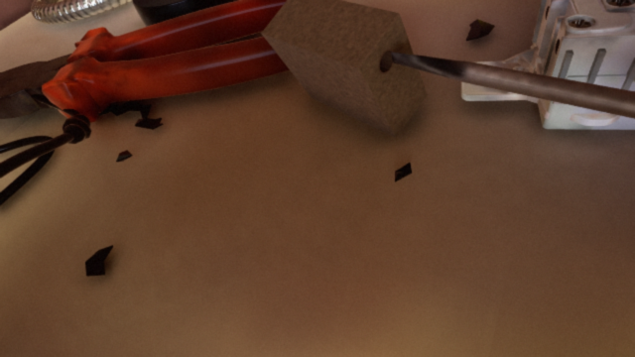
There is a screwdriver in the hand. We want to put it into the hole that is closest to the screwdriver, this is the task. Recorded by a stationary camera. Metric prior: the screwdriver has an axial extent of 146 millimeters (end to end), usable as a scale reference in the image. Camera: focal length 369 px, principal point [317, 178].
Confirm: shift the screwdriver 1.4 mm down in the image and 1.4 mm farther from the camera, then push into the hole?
No. Swing the screwdriver's rear end 5 degrees down in the image and 7 degrees closer to the camera, pivoting on its leading end. Then make that move, and push it straight in.
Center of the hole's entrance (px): [386, 61]
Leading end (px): [392, 57]
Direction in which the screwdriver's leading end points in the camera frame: [-0.78, -0.35, 0.52]
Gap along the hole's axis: 2.3 mm
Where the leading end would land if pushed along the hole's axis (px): [385, 55]
